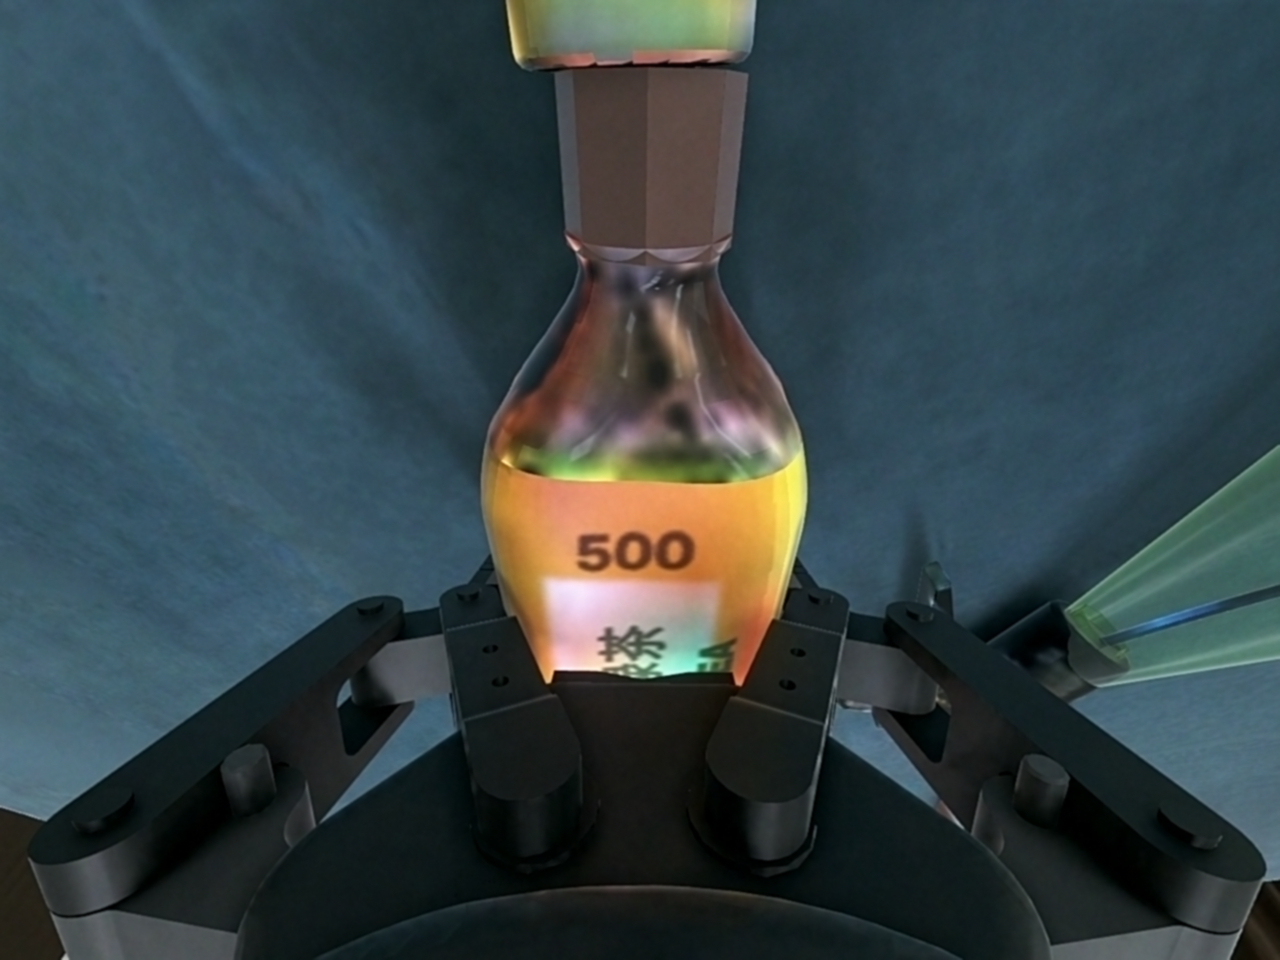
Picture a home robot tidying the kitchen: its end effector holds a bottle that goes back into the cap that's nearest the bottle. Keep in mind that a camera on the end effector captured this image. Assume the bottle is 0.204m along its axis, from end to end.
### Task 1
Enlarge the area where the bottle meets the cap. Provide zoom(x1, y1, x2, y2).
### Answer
zoom(340, 0, 970, 630)
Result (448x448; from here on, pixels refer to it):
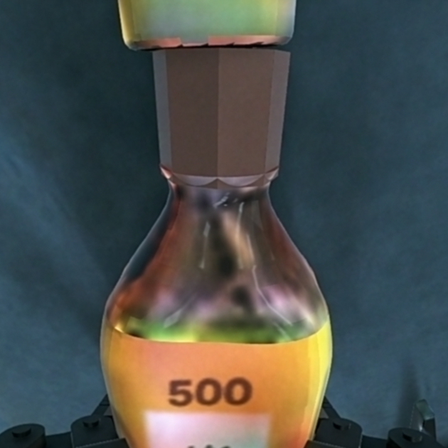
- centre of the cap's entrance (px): [208, 47]
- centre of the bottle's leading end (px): [221, 51]
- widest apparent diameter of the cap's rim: 146 px
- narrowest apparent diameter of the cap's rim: 6 px
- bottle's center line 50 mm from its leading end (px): [217, 277]
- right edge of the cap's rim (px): [281, 45]
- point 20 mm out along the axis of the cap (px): [211, 157]
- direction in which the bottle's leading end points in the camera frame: [0.01, -0.81, -0.59]
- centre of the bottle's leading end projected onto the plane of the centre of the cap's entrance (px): [220, 47]
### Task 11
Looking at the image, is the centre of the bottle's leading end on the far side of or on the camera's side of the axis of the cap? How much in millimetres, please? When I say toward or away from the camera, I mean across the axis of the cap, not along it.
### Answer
Hard to tell from this view: probably between 11.0 mm to the camera's side and 11.0 mm to the far side. A closer look or another angle would help.
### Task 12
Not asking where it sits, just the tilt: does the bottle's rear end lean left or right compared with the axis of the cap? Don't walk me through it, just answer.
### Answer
left
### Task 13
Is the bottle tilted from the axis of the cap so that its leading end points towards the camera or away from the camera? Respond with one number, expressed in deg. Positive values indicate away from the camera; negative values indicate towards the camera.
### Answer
1
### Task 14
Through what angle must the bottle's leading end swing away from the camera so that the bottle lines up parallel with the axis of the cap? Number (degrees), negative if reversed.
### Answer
-1
